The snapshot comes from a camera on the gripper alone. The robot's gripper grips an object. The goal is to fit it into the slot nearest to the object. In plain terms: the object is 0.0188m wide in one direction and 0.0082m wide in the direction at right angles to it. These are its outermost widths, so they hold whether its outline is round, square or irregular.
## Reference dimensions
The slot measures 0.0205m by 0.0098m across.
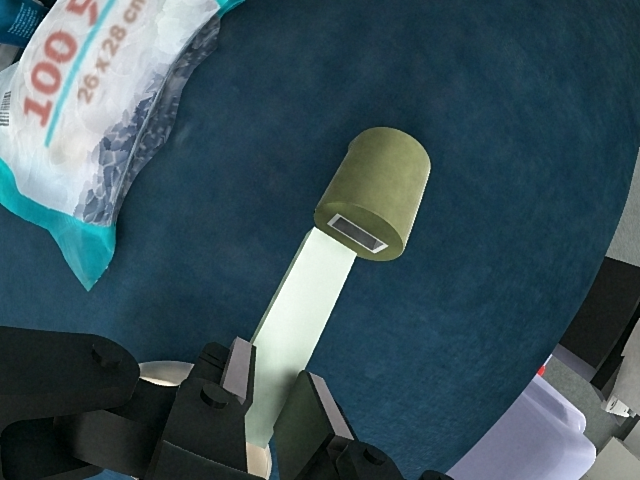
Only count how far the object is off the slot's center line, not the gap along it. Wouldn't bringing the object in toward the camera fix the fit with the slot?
No
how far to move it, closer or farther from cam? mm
farther, 4.2 mm
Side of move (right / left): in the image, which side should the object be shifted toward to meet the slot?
Right
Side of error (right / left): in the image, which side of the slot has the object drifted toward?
Left
